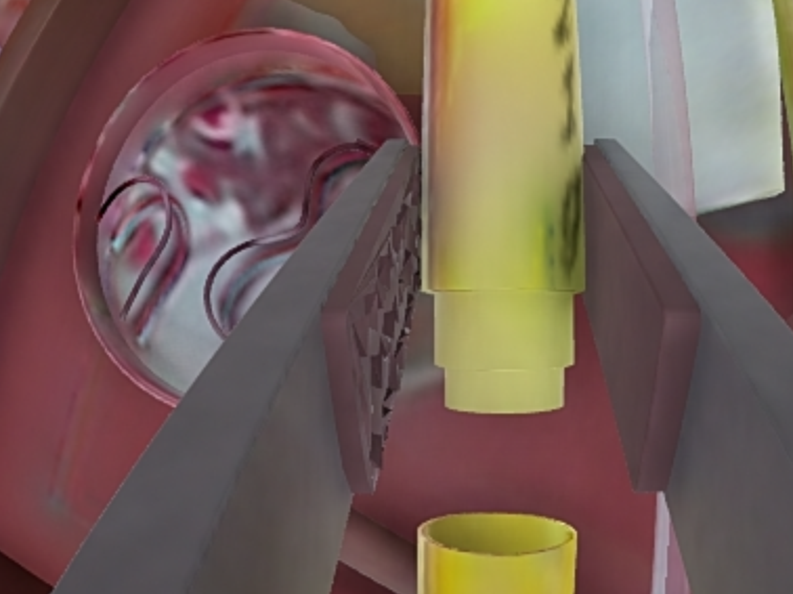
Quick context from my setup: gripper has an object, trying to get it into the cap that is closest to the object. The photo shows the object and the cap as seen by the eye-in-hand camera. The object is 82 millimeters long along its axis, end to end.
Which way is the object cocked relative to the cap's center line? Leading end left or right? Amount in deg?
right, 1.4 deg
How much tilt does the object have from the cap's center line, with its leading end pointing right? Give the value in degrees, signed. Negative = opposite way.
1.4
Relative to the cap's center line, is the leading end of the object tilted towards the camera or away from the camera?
away
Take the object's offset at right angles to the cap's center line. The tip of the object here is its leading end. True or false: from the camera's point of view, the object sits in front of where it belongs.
True
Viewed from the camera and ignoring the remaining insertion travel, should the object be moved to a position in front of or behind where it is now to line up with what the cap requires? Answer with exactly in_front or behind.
behind
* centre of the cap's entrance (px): (497, 532)
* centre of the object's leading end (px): (504, 404)
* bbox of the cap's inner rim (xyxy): [427, 514, 566, 554]
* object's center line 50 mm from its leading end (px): (501, 73)
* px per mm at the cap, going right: 6.6
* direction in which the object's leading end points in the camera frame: [0.00, 1.00, -0.06]
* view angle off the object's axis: 82.3 deg
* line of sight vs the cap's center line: 73.1 deg
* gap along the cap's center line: 20.0 mm
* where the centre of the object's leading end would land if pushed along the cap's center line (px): (500, 536)
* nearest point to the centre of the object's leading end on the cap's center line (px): (501, 403)
